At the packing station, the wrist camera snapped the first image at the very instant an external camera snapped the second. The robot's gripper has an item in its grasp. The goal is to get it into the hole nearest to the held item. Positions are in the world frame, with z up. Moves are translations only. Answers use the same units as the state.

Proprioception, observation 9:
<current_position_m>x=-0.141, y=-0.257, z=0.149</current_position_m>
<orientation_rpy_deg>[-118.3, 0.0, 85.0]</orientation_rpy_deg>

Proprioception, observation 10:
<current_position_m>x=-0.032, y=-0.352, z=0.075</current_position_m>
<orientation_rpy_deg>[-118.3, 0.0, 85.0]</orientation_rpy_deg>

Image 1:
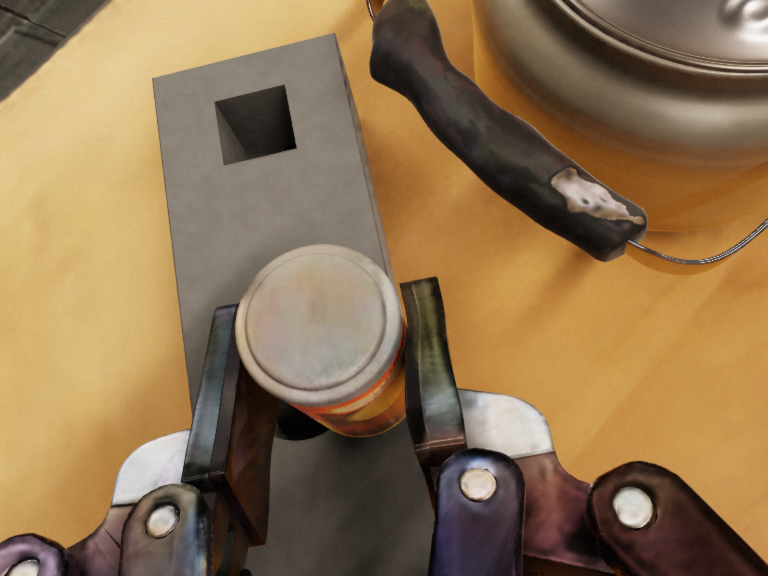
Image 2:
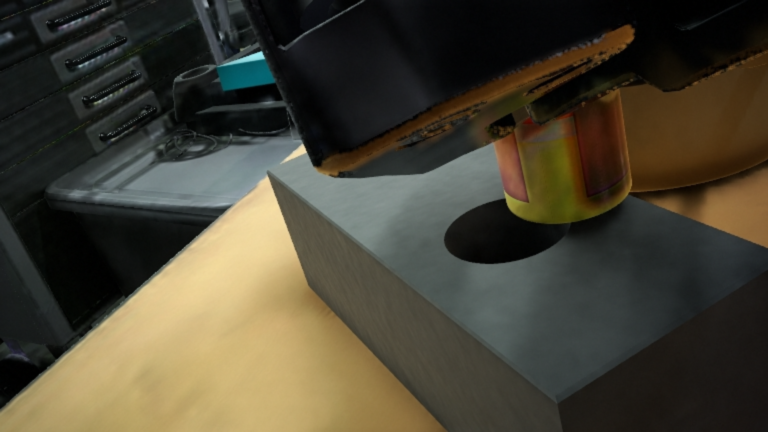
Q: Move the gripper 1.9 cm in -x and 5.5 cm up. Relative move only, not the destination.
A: x=-0.019, y=0.000, z=0.055
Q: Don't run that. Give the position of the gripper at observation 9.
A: x=-0.141, y=-0.257, z=0.149
